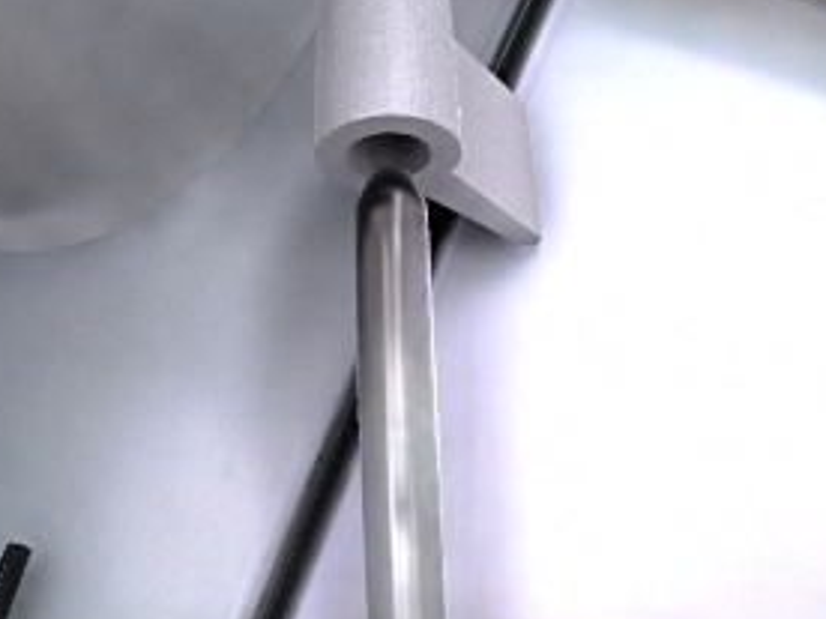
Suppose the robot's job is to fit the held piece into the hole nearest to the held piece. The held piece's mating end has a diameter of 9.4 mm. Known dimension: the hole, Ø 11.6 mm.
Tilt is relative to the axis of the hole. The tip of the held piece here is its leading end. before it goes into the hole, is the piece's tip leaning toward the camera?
yes
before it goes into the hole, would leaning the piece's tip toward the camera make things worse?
yes
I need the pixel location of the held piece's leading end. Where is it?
[389, 176]
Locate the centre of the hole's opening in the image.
[388, 156]
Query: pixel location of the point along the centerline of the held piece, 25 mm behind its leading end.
[395, 358]
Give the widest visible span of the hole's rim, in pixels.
87
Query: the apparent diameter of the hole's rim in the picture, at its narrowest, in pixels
46
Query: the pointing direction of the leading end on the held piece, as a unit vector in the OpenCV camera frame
[-0.05, -0.99, 0.12]
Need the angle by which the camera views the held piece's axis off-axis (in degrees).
63
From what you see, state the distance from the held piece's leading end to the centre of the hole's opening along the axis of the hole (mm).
3.2
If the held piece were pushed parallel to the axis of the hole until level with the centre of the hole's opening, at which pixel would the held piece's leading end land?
[388, 156]
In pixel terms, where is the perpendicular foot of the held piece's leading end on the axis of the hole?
[389, 176]
